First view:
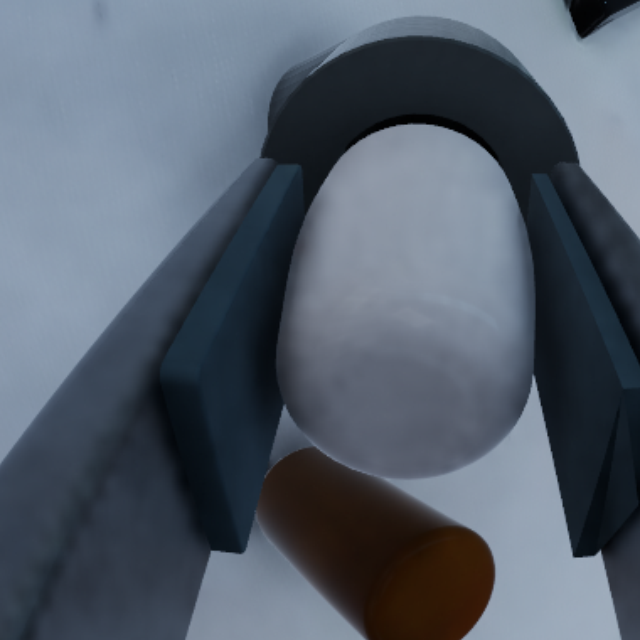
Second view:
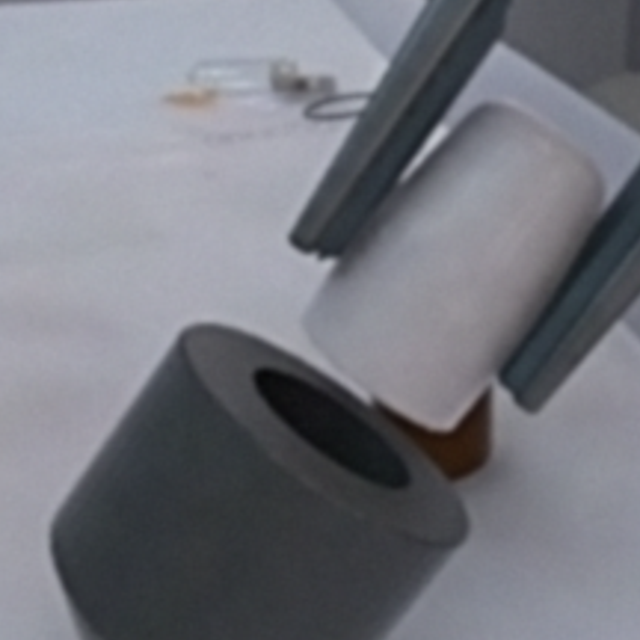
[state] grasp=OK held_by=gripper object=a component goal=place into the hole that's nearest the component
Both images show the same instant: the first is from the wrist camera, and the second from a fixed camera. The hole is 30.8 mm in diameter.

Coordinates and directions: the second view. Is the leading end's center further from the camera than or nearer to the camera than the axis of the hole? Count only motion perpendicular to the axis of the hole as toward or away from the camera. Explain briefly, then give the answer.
The second view: leading end at (376, 370), hole at (333, 426)
The first view: leading end at (417, 220), hole at (418, 203)
Let g be the gap along the axis, d the offset away from the second view's camera, and s the offset to the right in the second view
s ≈ 0.1 mm
In the second view it looks 11.0 mm out along the axis: 0.96 g + 0.27 d = 11.0
In the first view it looks 2.5 mm out along the axis: 0.37 g + 0.93 d = 2.5
Solving: g = 12.1 mm, d = -2.1 mm
Final answer: Nearer
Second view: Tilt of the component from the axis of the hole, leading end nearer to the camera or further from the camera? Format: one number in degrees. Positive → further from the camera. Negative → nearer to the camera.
+2
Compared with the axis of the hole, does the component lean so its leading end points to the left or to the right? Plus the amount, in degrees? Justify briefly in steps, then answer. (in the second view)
Leading end at (376, 370)
30 mm back along its center line: (496, 214)
If it were straight, that would be at (494, 213)
The difference has a component of 2.4 px to the right
At about 6.71 px/mm, that's 2.4 / 6.71 = 0.4 mm
Its rear end leans asin(0.4 / 30) = 1° that way, so its leading end points to the left
Final answer: 1 deg left
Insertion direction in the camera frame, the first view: [0.04, -0.40, 0.92]
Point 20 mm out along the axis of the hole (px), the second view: (408, 327)
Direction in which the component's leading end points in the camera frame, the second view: [-0.61, 0.77, 0.20]
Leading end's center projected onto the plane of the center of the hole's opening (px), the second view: (331, 430)
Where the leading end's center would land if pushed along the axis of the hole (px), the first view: (418, 191)
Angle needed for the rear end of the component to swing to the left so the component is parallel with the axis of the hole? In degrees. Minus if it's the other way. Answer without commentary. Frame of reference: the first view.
-1
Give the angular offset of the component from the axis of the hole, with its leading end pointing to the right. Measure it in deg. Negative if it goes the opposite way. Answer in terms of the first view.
+1
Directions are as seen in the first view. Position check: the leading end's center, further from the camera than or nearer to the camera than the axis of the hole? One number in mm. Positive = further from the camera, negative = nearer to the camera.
-2.2
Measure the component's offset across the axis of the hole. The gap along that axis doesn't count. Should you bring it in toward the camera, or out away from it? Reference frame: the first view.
Out away from it
